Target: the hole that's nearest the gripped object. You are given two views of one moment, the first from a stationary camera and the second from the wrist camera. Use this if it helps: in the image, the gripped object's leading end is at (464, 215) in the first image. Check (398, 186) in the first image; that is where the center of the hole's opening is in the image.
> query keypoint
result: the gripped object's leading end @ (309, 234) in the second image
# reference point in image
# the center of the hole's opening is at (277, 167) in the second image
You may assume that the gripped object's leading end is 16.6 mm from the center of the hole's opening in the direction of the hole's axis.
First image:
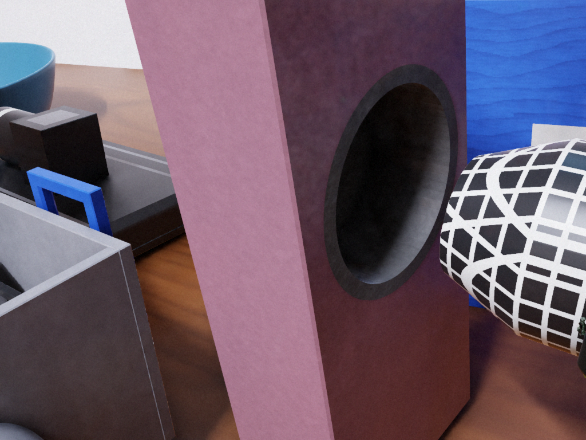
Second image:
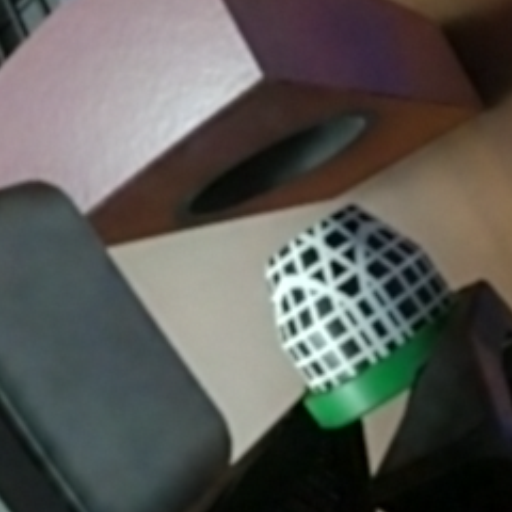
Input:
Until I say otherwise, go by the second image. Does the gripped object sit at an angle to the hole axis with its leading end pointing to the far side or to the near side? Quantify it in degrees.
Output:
2 degrees to the near side
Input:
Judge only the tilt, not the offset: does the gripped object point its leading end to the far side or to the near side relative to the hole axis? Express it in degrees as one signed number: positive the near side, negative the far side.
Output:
2
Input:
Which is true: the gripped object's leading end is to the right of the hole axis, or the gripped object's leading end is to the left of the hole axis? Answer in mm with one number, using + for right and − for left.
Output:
-0.5
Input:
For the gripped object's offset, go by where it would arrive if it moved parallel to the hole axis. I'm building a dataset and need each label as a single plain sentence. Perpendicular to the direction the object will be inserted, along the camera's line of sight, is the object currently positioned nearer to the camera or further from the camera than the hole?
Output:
It is positioned further from the camera.
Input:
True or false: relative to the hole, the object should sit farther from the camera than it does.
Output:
False
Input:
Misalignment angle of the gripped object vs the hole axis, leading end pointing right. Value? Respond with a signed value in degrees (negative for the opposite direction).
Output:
-8
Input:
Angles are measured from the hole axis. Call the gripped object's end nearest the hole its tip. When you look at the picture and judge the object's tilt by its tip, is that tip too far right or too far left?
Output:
The tip is too far left.
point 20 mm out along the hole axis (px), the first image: (483, 207)
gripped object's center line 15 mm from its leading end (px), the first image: (538, 235)
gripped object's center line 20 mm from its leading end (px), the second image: (359, 306)
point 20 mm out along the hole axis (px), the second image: (317, 245)
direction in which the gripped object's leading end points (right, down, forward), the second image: [-0.57, -0.82, -0.02]
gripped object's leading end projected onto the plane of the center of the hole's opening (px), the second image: (276, 170)
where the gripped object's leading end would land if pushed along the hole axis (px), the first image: (395, 197)
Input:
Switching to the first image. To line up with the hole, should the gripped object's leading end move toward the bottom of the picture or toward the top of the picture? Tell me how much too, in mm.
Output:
2.5 mm up
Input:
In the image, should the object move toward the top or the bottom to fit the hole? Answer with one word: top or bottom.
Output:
top
